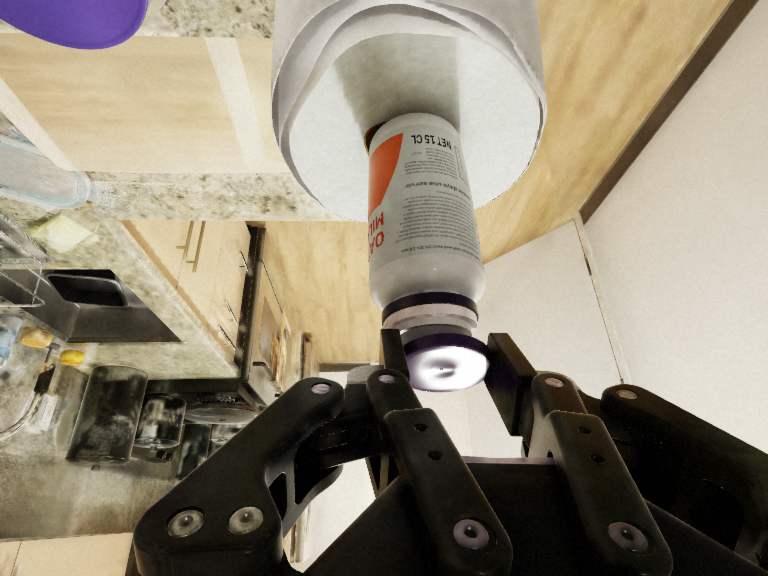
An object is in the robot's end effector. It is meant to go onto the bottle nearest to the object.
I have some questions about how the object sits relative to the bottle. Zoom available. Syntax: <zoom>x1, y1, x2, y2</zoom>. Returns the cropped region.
<zoom>350, 260, 520, 430</zoom>
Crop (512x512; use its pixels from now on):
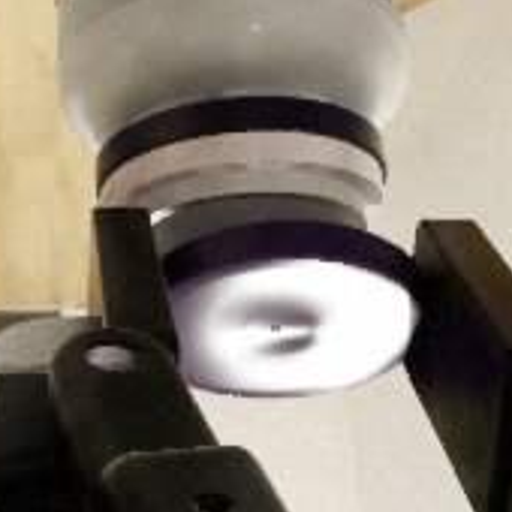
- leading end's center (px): [277, 300]
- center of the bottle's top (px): [245, 239]
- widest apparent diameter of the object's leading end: 293 px
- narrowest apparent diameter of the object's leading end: 149 px
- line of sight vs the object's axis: 59.8°
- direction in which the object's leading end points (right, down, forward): [0.00, -0.77, 0.64]
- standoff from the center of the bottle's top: 8.0 mm
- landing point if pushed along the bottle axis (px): [272, 243]
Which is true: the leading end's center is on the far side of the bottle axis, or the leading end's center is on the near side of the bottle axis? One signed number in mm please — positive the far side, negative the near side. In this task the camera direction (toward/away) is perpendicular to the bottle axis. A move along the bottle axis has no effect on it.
2.2
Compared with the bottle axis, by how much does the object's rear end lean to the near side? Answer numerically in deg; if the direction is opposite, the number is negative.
12.1
